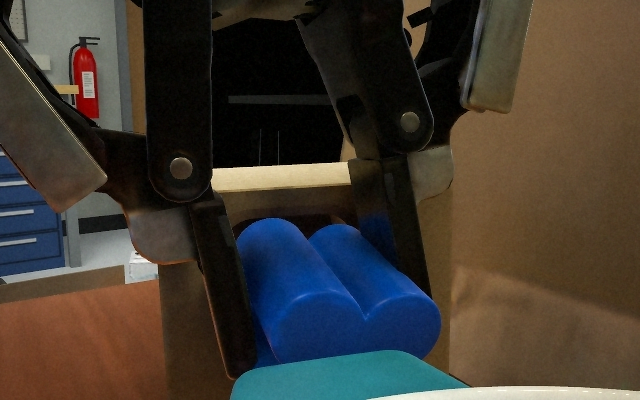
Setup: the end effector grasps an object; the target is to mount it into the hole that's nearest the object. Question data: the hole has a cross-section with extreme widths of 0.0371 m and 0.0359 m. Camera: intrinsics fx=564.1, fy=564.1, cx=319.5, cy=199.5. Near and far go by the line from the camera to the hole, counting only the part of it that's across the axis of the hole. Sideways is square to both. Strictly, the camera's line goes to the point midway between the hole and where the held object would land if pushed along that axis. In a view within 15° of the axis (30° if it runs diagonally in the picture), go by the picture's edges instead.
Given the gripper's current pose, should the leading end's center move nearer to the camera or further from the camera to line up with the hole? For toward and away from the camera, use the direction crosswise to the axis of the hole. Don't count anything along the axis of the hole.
Further
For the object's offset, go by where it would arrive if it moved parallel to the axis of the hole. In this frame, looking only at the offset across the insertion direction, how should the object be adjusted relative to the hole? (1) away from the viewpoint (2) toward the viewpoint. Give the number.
1
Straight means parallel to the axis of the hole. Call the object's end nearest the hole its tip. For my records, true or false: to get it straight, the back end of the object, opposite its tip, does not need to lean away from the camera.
True
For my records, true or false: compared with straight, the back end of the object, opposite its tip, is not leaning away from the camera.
False
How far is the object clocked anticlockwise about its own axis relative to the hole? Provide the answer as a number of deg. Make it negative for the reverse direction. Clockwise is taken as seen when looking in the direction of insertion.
-11
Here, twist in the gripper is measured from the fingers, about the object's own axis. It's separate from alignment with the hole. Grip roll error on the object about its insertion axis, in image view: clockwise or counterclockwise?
clockwise
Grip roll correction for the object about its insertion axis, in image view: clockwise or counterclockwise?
counterclockwise
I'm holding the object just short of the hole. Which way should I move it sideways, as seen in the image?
Left.
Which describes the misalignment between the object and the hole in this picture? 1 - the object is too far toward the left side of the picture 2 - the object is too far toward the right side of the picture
2
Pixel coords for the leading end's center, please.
(295, 283)
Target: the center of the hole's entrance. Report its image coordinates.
(289, 280)
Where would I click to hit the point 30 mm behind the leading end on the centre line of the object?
(335, 345)
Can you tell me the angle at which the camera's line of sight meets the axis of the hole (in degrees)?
21°
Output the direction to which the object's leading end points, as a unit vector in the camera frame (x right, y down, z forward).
[-0.32, -0.31, 0.90]
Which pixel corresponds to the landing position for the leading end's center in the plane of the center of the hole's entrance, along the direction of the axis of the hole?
(289, 274)
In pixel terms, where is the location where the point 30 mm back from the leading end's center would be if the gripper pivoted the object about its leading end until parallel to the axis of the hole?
(323, 328)
